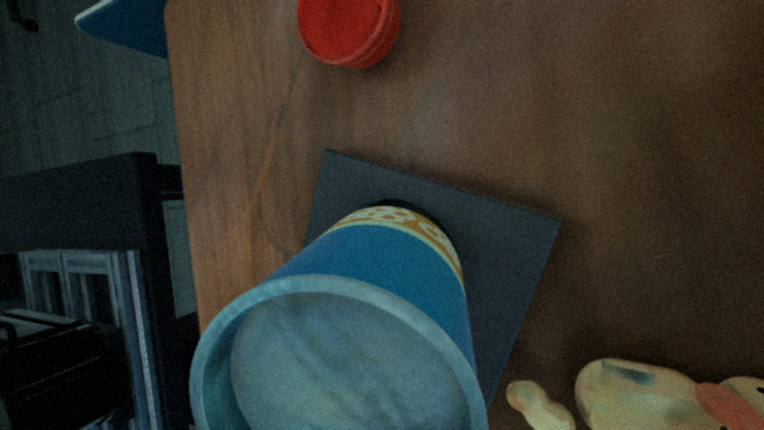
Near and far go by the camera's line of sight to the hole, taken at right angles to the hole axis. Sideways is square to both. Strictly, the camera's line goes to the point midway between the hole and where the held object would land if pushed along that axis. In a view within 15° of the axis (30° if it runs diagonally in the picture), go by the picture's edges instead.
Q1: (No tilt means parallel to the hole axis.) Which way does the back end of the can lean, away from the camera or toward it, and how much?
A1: Toward the camera, 9 degrees.
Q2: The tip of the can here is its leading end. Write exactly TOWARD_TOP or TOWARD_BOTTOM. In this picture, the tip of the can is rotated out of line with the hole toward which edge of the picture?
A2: TOWARD_TOP
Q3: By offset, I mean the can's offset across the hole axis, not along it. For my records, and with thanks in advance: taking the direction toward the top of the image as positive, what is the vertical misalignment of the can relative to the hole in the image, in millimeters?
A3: -2.5 mm
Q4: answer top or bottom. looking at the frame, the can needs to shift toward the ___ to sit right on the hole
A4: top
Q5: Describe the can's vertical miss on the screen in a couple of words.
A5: Too far down
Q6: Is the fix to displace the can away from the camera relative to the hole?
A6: Yes
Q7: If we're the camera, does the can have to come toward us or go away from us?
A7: away from us
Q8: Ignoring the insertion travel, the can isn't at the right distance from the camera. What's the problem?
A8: It's too close to the camera.
